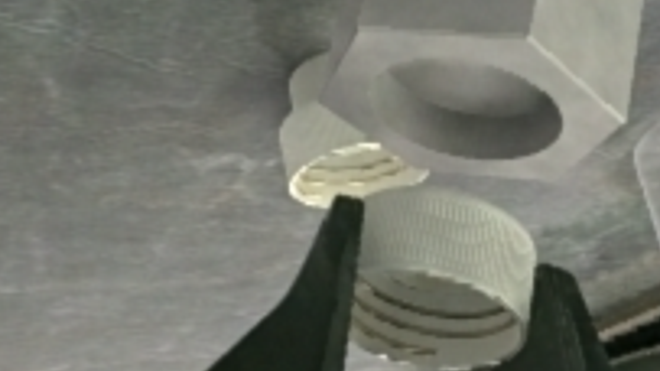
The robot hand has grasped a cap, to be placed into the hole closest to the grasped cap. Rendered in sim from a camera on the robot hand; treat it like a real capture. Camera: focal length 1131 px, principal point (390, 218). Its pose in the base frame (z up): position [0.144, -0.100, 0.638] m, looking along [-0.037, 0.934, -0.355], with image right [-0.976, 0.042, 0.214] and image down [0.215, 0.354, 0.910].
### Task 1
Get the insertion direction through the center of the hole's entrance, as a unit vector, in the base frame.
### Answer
[-0.40, 0.06, -0.91]

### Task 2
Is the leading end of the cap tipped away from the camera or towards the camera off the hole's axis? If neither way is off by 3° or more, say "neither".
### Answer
Away

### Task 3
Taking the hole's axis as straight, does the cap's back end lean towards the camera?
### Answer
Yes

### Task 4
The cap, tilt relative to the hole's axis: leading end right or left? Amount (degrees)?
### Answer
1° left

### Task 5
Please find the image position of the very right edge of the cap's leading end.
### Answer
(534, 257)

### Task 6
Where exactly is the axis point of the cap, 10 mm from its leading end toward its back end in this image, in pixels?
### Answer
(426, 297)

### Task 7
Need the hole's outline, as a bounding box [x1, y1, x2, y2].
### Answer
[368, 58, 562, 159]

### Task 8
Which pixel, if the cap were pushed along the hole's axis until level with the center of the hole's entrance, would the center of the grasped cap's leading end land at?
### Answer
(463, 112)

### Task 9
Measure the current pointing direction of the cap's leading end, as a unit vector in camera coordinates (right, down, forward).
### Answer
[0.18, -0.83, 0.53]

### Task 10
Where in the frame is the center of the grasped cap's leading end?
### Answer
(437, 238)

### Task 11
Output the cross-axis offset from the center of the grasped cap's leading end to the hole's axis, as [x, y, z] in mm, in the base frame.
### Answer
[-0.2, 0.0, 0.1]

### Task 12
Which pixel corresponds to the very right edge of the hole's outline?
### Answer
(561, 132)

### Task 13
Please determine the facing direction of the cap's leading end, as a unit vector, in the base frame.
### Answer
[-0.37, 0.21, -0.91]
